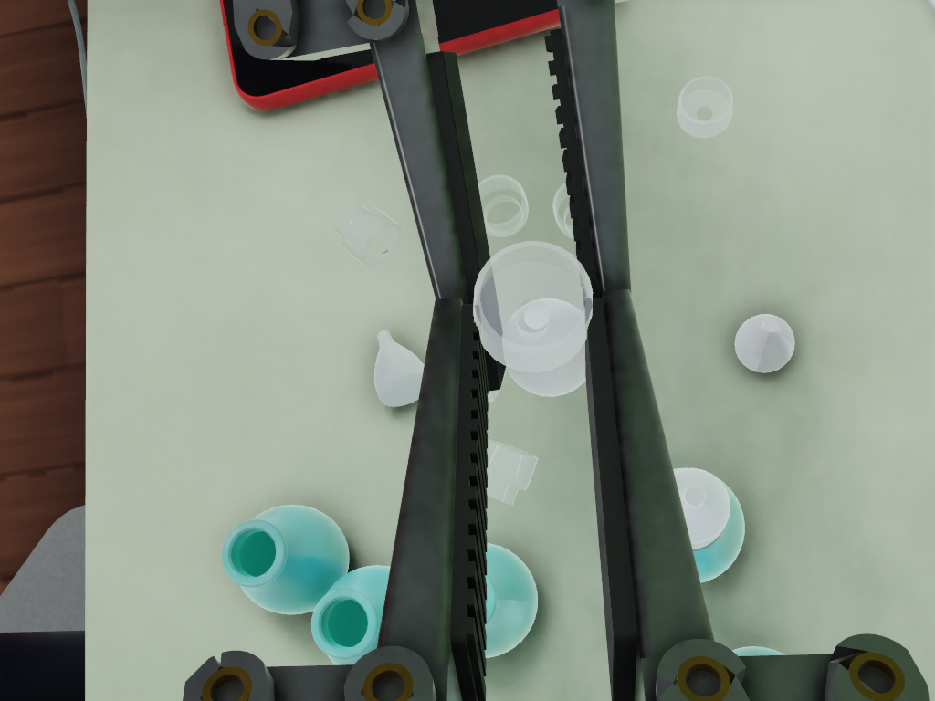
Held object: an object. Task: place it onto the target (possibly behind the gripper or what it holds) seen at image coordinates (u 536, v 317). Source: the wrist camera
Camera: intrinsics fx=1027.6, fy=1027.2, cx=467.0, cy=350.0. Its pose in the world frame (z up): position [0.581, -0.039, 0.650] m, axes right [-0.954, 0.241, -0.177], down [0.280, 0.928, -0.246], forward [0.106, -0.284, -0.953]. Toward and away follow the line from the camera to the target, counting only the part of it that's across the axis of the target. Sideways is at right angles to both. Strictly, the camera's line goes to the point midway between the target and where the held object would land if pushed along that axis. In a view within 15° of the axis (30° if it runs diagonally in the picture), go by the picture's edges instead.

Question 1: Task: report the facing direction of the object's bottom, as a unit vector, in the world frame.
[0.12, -0.02, -0.99]
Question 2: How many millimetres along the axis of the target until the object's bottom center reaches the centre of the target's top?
8.2 mm
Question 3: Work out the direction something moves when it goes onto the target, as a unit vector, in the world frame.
[0.00, 0.00, -1.00]
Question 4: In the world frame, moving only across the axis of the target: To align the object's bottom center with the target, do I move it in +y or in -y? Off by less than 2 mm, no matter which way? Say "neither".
-y
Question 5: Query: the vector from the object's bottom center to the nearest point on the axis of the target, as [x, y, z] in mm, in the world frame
[-0.9, -3.9, 0.0]
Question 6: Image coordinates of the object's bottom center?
[532, 326]
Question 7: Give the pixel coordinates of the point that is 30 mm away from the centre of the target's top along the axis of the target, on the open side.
[514, 264]
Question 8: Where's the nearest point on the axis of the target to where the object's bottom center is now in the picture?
[531, 304]
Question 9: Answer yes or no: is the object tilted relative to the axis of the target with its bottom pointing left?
Yes
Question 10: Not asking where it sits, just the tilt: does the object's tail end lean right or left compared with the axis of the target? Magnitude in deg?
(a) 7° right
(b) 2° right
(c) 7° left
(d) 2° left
a
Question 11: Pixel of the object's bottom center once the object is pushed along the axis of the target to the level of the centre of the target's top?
[537, 338]
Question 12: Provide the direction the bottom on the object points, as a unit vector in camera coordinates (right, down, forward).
[0.05, 0.26, 0.96]
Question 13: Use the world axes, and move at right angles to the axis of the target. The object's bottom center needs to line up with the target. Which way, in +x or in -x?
-x
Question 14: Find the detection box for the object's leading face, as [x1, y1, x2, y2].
[517, 311, 547, 340]
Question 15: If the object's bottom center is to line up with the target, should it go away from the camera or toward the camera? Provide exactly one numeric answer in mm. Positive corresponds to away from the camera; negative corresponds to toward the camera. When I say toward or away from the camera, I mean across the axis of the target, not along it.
3.8
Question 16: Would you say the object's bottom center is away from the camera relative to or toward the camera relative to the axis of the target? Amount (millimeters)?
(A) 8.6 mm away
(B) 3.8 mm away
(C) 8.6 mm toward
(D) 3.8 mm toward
D
